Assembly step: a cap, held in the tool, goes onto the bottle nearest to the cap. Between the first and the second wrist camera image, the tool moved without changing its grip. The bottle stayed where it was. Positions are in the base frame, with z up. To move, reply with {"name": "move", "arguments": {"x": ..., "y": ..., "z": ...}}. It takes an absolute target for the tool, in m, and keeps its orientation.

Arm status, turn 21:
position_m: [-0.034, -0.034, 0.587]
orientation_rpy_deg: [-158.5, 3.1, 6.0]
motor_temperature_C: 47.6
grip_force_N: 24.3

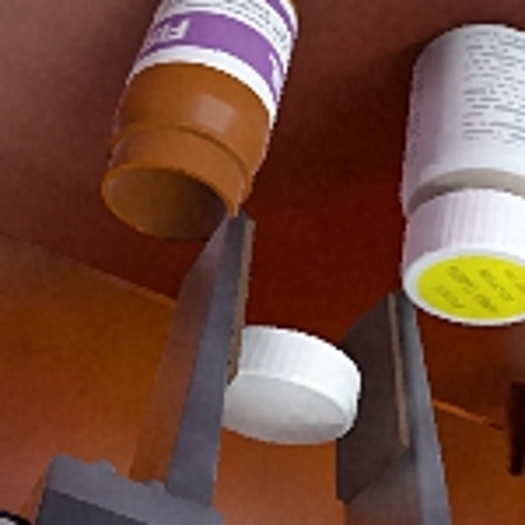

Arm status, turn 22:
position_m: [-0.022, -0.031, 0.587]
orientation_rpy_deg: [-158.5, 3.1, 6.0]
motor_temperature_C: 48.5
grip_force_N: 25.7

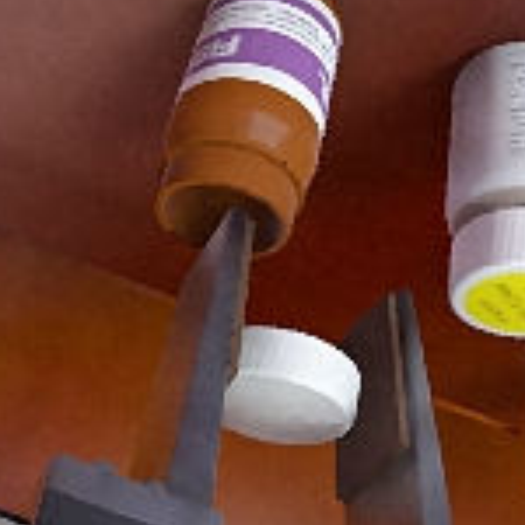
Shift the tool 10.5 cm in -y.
{"name": "move", "arguments": {"x": -0.022, "y": -0.136, "z": 0.587}}

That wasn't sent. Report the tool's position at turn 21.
[-0.034, -0.034, 0.587]

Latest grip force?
25.7 N
